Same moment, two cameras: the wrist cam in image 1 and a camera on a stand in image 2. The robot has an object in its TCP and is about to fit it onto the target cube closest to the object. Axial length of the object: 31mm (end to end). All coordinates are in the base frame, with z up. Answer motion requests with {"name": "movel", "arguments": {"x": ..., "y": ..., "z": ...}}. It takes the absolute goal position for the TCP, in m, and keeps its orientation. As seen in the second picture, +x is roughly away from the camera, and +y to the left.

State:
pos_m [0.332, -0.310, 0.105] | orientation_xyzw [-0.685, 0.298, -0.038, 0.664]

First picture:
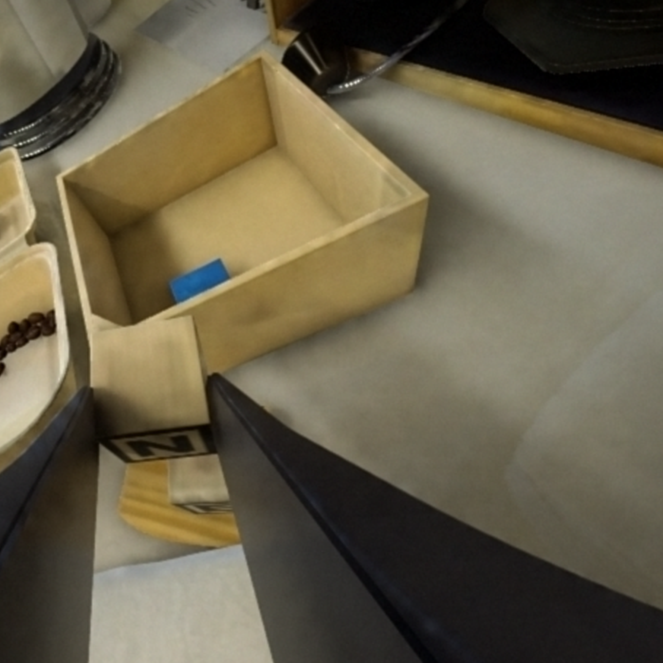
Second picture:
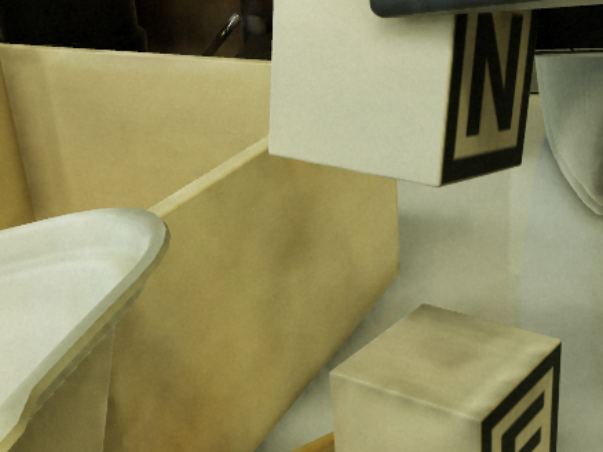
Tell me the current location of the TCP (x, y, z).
[0.332, -0.310, 0.105]

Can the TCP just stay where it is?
{"name": "movel", "arguments": {"x": 0.332, "y": -0.310, "z": 0.105}}
